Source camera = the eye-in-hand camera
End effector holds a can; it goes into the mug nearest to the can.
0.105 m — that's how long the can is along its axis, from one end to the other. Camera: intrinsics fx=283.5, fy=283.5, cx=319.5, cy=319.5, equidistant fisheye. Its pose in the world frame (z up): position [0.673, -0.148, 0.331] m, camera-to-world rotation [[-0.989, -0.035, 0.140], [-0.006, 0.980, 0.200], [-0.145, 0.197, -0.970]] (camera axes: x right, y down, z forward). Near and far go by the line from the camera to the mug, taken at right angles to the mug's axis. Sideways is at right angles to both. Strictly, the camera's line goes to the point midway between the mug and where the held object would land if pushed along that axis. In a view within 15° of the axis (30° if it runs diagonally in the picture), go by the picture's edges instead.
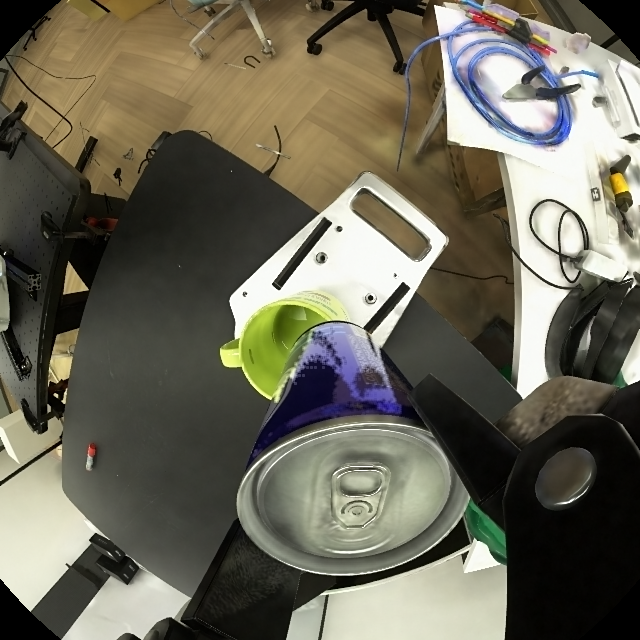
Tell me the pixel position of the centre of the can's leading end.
[335, 367]
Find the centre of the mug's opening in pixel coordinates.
[290, 356]
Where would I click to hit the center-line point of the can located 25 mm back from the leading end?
[338, 384]
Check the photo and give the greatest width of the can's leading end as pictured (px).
95
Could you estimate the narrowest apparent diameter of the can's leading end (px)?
89
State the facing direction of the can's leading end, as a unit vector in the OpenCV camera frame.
[0.00, -0.16, 0.99]
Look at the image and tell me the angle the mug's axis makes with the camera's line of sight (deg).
24
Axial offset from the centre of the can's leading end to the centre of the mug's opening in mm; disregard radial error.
52.5 mm
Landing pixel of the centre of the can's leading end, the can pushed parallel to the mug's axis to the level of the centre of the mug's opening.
[342, 341]
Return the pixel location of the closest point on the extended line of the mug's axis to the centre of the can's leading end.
[268, 385]
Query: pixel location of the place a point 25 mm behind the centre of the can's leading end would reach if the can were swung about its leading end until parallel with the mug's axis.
[330, 386]
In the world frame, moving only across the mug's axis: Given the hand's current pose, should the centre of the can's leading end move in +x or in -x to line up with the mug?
+x
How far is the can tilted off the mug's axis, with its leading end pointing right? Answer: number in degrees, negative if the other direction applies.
-6
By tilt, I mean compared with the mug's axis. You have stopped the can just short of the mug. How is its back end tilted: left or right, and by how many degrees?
Right, 6°
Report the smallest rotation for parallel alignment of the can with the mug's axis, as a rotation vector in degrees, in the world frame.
[-2, 8, 0]
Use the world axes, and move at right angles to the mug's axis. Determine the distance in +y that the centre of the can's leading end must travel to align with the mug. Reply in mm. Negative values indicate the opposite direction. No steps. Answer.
+14.2
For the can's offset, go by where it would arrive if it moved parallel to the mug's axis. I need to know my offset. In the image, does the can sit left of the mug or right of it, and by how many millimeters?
Right of it, 28.3 mm
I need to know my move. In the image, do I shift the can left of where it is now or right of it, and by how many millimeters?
Left of it, 28.3 mm
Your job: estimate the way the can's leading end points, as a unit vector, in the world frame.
[0.14, 0.04, -0.99]
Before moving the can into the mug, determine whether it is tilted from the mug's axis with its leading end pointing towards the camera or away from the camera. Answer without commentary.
away
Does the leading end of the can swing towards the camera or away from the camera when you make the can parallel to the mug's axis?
towards
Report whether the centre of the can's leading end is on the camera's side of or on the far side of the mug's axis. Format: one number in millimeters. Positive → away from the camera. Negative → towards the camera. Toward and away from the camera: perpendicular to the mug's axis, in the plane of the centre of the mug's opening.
-30.1
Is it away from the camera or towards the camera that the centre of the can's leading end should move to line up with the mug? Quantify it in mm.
30.1 mm away
